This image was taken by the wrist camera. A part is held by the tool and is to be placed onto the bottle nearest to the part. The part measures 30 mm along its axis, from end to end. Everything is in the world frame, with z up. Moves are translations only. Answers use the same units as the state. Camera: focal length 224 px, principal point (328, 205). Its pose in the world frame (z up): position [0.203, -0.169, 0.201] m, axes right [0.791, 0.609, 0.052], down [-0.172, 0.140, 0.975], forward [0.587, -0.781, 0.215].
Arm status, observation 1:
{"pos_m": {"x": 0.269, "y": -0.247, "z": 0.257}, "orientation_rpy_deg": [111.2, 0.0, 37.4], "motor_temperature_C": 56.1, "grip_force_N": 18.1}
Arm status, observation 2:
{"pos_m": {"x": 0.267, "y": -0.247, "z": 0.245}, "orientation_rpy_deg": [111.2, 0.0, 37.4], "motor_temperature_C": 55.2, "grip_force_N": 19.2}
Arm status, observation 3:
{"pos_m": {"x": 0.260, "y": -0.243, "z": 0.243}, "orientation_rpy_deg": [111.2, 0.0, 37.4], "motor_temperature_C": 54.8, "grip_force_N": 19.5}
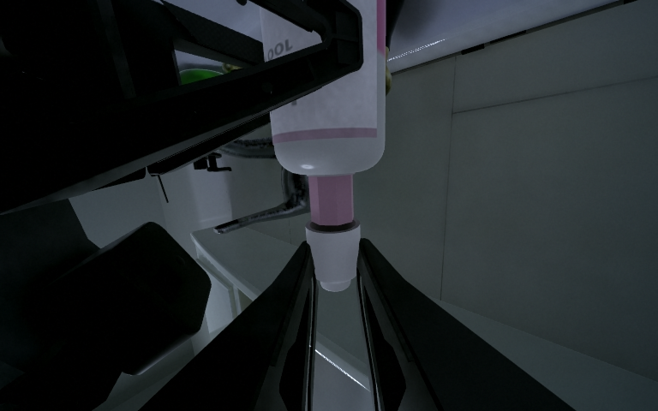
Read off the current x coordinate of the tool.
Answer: 0.260 m

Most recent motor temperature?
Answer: 54.8 C

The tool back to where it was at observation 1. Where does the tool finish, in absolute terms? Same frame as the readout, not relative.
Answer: {"x": 0.269, "y": -0.247, "z": 0.257}

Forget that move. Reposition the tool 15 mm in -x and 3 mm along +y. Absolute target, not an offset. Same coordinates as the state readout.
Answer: {"x": 0.245, "y": -0.240, "z": 0.243}
